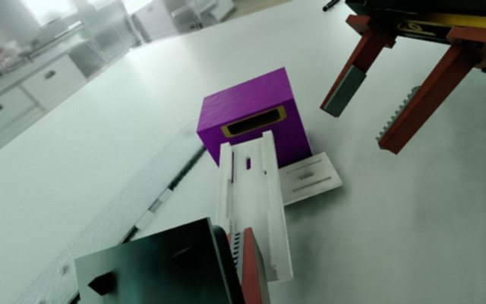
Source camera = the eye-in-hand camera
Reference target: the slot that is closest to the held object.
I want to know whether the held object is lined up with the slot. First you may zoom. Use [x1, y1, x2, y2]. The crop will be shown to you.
[150, 70, 340, 260]
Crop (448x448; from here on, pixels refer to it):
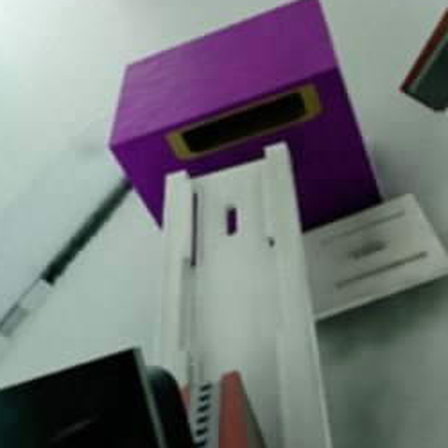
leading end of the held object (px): [227, 165]
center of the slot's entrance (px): [243, 124]
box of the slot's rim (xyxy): [180, 93, 306, 152]
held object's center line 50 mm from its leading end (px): [231, 286]
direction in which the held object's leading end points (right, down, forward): [-0.01, -0.68, 0.73]
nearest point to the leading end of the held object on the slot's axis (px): [245, 162]
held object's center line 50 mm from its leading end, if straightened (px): [229, 278]
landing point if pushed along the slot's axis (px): [227, 128]
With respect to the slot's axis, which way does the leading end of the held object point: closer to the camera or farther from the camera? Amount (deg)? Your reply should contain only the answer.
closer, 4 deg
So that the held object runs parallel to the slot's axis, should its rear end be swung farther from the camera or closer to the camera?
closer
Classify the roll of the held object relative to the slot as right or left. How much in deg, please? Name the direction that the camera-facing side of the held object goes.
right, 3 deg
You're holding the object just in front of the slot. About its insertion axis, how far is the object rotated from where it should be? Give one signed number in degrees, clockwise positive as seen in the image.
+3°
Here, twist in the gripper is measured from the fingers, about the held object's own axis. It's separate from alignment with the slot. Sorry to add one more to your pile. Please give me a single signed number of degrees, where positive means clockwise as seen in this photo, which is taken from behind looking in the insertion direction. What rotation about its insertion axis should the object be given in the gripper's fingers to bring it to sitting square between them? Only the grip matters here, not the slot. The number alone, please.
2
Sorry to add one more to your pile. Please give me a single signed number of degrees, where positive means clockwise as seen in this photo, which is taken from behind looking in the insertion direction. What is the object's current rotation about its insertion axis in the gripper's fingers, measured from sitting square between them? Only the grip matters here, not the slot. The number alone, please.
-2
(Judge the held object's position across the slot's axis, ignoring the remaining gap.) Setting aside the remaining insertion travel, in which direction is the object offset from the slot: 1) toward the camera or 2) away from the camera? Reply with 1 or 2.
2
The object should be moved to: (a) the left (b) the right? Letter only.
b
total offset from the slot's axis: 6.0 mm
